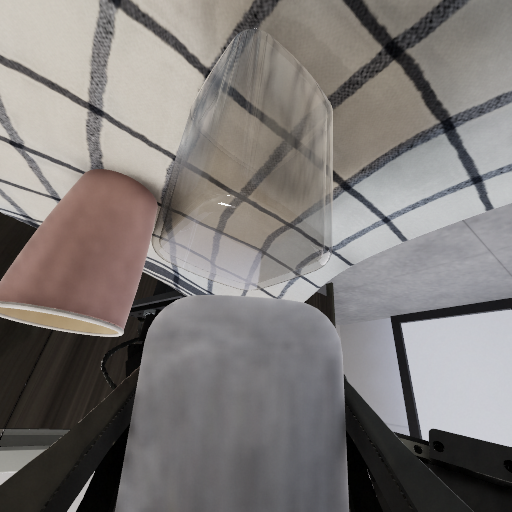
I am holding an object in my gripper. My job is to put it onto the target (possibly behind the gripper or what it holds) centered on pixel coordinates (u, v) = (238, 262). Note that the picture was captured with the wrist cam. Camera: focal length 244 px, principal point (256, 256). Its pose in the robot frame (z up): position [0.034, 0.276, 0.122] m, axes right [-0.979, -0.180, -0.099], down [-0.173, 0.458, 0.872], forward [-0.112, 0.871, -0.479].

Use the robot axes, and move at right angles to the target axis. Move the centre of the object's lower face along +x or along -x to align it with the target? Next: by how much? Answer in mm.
5.8 mm +x
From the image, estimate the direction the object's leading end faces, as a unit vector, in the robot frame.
[0.09, -0.27, -0.96]
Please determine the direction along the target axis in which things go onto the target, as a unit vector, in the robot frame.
[0.00, 0.00, -1.00]
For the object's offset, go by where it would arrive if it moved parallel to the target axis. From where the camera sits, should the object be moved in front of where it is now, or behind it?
in front
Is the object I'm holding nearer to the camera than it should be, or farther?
It's farther than it should be.
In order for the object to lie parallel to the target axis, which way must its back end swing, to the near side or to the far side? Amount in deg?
16 degrees to the near side
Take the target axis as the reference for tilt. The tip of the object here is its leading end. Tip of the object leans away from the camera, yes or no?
No
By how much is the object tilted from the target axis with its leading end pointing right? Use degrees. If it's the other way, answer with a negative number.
-4
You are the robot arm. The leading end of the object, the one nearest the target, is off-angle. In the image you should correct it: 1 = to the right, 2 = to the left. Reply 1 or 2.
1
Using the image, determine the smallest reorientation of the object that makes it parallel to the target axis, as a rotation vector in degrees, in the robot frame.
[16, 5, 0]
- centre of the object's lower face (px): (247, 298)
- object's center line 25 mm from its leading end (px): (242, 371)
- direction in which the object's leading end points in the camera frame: [0.06, -0.97, 0.21]
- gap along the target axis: 12.1 mm
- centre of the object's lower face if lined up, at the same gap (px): (233, 292)
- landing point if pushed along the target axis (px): (251, 269)
